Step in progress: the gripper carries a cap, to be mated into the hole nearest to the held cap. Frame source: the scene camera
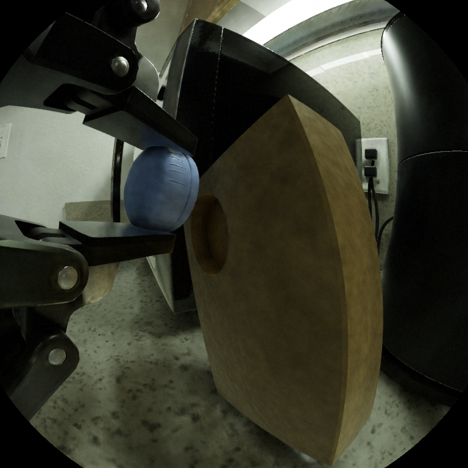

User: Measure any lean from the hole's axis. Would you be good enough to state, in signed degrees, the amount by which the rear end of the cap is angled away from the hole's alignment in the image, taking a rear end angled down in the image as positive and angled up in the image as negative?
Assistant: -8.2°

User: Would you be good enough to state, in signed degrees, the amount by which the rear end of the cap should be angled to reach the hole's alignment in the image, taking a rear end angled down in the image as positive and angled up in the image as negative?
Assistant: +8.2°

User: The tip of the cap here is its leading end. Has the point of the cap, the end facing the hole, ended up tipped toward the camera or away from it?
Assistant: Away from it

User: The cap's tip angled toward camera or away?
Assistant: away

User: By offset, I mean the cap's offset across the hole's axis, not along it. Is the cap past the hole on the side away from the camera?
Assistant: Yes

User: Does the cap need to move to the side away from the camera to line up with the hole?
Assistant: No

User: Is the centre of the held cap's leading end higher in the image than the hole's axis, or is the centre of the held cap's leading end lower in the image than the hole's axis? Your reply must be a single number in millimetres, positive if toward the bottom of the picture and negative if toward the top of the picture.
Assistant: -17.7

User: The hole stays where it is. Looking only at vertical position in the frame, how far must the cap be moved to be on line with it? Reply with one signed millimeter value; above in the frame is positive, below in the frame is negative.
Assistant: -17.7 mm
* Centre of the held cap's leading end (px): (170,191)
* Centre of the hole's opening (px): (206,234)
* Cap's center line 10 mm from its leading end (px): (149,186)
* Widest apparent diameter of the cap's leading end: 80 px
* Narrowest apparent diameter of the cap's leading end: 47 px
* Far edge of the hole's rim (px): (190,230)
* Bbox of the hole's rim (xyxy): [190, 193, 228, 275]
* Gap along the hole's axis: 14.5 mm
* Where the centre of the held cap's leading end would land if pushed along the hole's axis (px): (203,192)
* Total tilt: 23.4°
